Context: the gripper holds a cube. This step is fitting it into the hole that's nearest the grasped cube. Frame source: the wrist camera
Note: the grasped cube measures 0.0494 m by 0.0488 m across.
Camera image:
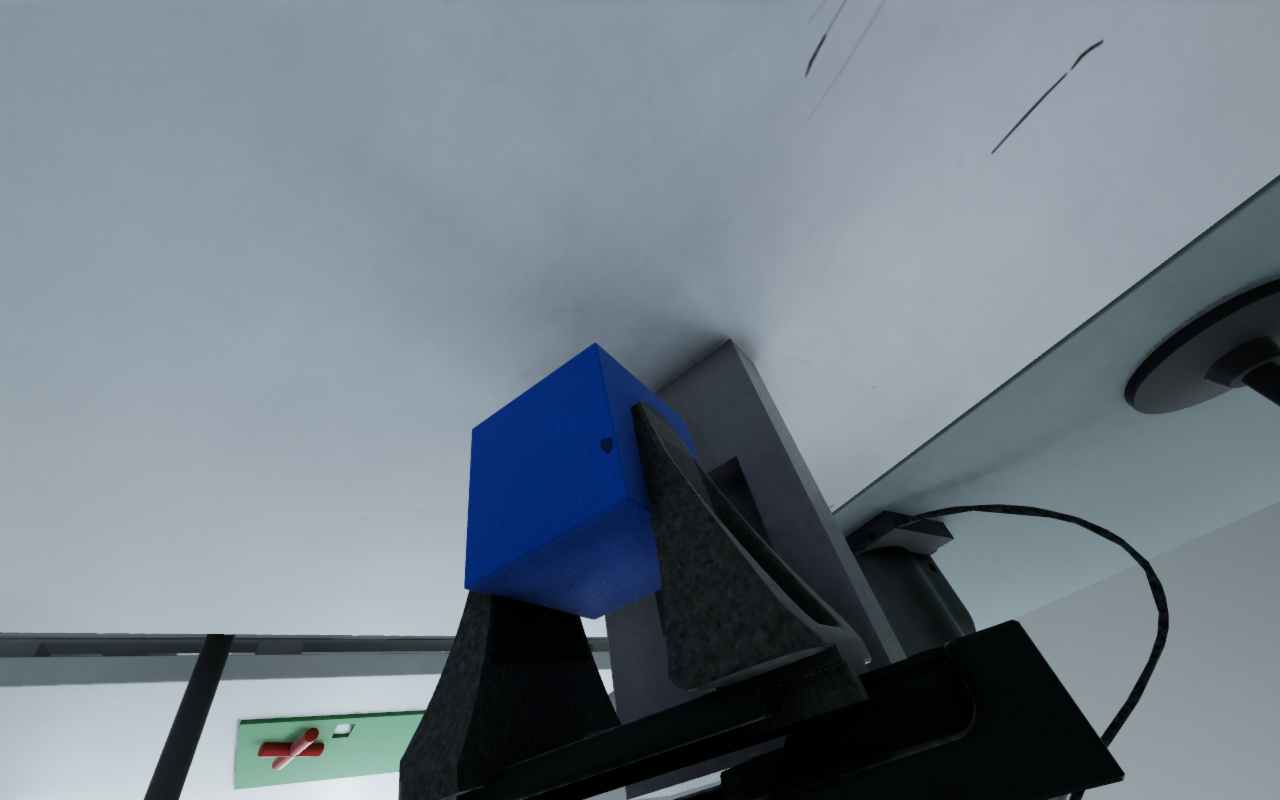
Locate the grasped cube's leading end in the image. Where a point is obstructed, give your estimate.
(643, 515)
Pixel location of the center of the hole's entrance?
(701, 542)
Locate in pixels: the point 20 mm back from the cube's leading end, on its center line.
(605, 494)
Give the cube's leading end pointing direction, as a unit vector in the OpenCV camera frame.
[0.56, 0.47, 0.68]
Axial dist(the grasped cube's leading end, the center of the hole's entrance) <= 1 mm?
No
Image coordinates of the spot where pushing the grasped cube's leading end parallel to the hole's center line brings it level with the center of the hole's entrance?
(701, 544)
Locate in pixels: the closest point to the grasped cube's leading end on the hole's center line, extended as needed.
(643, 513)
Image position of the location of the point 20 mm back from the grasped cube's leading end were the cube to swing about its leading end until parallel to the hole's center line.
(601, 494)
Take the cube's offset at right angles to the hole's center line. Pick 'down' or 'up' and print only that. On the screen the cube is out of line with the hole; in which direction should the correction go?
up
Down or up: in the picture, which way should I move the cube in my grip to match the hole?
up
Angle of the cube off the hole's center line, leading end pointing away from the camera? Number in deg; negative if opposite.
4.6
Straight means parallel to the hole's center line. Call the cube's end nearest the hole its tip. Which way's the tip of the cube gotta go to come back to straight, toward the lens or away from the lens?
Toward
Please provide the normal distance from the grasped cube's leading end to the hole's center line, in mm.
0.6
